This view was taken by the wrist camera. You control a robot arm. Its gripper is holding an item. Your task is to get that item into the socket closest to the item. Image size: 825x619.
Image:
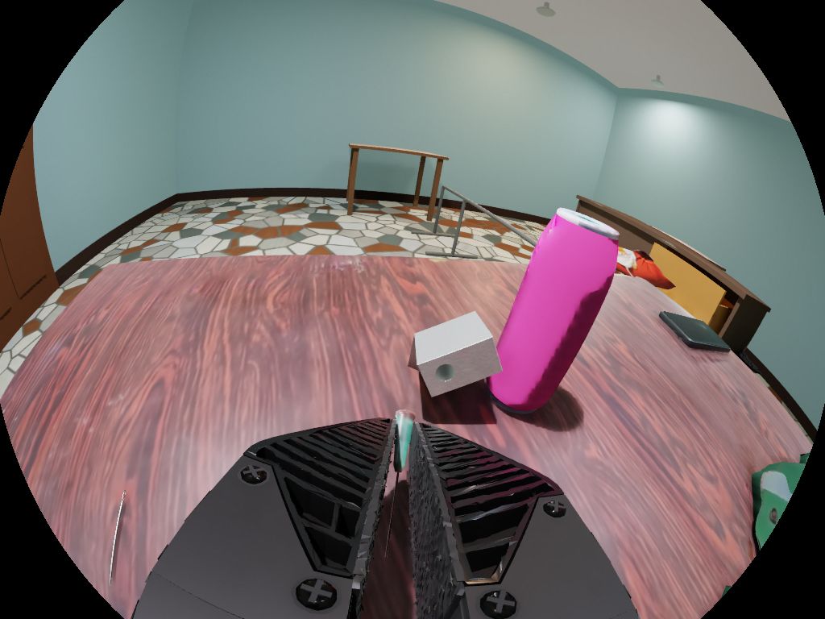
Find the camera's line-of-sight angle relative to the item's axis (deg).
63.7

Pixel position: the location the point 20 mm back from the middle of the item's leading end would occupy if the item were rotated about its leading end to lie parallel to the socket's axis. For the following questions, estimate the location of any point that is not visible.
(405, 455)

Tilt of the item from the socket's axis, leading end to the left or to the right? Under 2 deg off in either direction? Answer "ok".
Right

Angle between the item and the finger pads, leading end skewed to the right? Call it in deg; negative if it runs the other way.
0.2

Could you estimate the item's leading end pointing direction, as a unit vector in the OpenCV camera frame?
[0.10, -0.68, 0.73]

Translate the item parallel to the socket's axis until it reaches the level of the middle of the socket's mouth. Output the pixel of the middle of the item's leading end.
(405, 373)

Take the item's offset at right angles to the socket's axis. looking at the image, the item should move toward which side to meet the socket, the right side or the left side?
the right side

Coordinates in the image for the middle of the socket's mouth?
(445, 373)

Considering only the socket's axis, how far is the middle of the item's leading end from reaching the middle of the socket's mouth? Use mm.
28 mm

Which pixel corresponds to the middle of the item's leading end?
(405, 414)

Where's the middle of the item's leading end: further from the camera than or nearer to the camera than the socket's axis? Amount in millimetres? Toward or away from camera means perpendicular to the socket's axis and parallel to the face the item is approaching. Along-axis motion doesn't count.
3 mm nearer

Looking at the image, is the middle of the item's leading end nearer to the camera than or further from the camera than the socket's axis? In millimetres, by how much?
3 mm nearer

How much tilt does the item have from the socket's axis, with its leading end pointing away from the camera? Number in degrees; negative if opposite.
-23.9

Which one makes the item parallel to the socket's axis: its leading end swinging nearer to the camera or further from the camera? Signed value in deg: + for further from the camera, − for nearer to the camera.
23.9

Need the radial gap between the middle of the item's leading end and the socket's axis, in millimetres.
17
